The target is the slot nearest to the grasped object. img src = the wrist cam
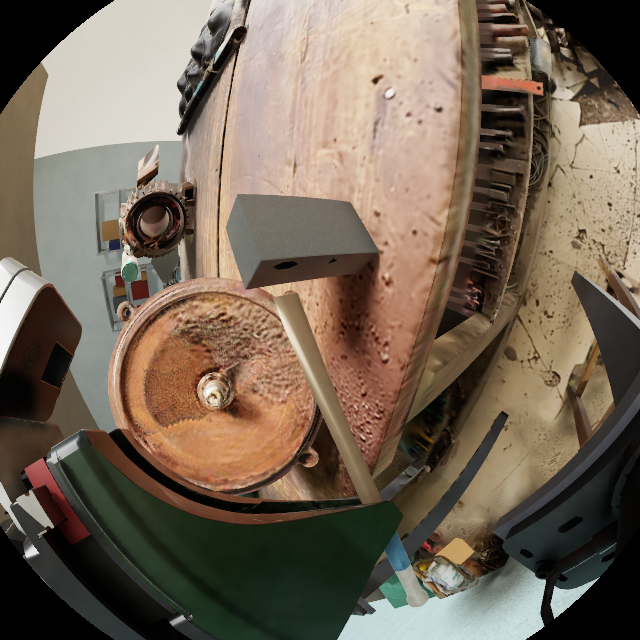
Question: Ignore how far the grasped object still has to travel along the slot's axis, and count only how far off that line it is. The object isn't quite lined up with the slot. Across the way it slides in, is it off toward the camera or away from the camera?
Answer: away

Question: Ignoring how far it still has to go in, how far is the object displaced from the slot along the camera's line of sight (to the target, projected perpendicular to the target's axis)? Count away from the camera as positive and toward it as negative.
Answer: +2 mm

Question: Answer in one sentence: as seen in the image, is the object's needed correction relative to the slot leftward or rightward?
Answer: Its needed correction is rightward.
